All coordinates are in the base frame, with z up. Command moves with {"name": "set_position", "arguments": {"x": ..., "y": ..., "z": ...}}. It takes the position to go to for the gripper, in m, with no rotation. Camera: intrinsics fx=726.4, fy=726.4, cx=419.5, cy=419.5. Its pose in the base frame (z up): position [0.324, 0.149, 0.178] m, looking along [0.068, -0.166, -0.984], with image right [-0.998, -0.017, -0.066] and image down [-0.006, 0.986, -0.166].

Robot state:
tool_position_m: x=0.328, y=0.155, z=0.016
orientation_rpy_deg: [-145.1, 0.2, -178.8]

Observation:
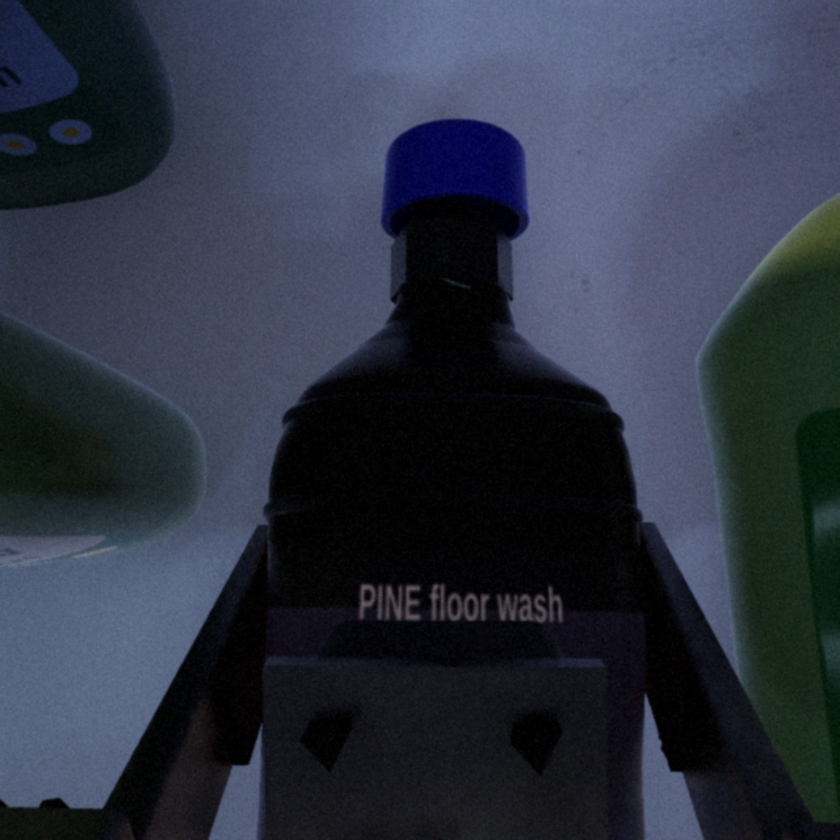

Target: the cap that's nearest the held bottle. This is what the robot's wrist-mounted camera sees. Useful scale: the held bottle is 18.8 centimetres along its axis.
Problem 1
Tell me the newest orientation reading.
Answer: [-145.1, 0.2, -178.8]
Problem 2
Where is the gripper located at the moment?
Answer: x=0.328, y=0.155, z=0.016
